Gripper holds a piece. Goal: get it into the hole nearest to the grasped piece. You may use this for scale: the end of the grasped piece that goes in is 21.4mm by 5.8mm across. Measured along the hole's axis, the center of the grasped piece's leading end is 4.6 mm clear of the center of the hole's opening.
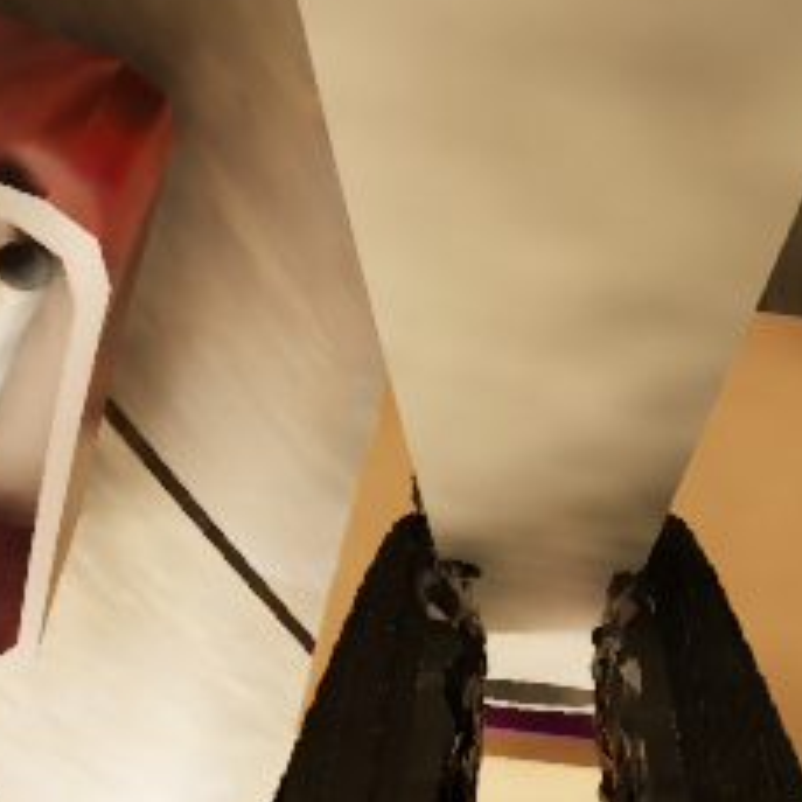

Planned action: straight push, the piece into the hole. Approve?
Not yet. Tilt the piece's tail end 22° to the far side, pivoting on its leading end. Turn it 2° clockwise, as seen from its tail end. Shift the piece 0.64 cm right. Then push it straight in.
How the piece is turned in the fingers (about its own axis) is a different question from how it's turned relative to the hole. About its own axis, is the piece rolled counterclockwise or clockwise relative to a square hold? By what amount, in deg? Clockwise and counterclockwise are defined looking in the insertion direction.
6° clockwise
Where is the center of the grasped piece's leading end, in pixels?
[532, 678]
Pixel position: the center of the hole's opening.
[596, 703]
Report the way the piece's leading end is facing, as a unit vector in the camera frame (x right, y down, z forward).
[-0.08, 0.27, 0.96]
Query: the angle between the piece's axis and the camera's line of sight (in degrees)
8
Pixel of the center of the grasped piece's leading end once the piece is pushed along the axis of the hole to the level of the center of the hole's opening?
[531, 702]
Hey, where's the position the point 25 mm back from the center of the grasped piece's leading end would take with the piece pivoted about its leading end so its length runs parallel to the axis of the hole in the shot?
[538, 518]
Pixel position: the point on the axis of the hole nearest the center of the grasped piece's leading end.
[599, 680]
